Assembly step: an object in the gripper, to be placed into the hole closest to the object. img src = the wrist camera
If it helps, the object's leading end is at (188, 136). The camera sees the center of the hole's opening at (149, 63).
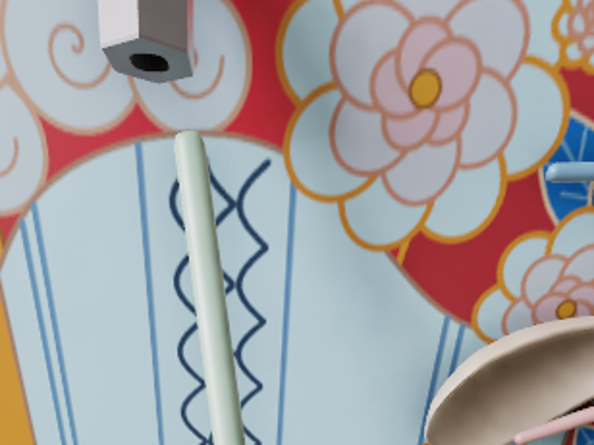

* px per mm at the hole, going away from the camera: 2.5
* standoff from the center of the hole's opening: 11.5 mm
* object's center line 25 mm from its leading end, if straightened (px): (189, 271)
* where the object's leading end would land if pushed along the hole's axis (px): (187, 66)
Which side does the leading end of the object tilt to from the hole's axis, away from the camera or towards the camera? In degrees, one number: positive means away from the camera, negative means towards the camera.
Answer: 20
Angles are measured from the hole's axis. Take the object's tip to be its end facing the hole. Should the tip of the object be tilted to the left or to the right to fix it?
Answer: The tip should be tilted to the right.
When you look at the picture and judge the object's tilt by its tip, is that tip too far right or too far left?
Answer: The tip is too far left.
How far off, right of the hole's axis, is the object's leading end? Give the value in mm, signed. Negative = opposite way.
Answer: 7.1
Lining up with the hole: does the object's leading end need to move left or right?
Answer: left
